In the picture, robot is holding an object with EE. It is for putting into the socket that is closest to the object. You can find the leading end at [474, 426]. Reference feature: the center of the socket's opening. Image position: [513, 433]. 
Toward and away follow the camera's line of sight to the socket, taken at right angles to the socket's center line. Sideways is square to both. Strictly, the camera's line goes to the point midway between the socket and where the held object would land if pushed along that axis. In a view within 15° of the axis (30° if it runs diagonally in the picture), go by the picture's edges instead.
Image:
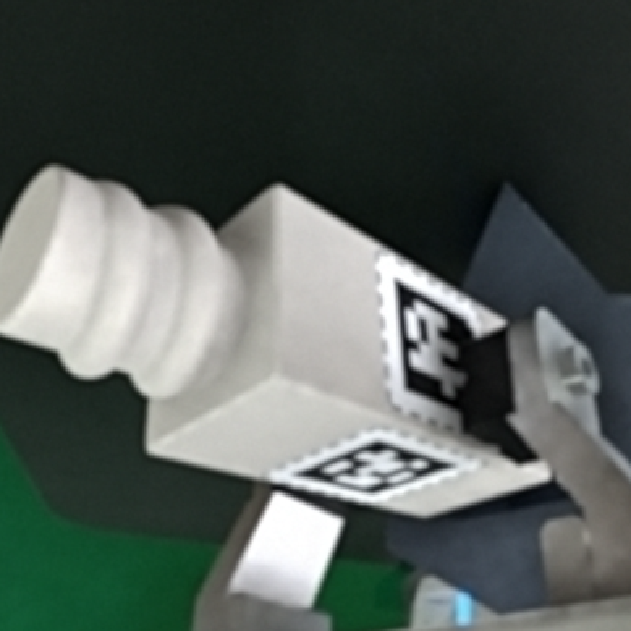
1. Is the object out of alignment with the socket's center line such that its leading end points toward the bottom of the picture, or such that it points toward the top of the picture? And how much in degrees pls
Up, 7 degrees
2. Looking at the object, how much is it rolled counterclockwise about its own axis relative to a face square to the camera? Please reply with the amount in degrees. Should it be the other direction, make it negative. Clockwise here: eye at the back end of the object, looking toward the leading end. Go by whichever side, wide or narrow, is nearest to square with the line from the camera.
36
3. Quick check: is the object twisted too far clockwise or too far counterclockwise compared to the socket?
counterclockwise
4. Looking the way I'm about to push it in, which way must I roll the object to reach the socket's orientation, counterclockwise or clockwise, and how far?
Clockwise, 3°.
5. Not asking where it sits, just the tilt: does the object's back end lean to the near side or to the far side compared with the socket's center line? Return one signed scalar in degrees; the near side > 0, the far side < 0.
4
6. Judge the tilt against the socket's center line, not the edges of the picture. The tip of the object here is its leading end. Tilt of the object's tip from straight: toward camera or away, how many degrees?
Away, 4°
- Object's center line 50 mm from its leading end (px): [278, 348]
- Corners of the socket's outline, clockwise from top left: [449, 385], [582, 339], [596, 494], [447, 523]
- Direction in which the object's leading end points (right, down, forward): [0.69, 0.26, 0.67]
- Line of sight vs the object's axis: 39 degrees
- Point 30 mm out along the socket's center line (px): [426, 374]
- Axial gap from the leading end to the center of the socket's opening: 1.20 cm
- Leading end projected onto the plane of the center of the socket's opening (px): [506, 447]
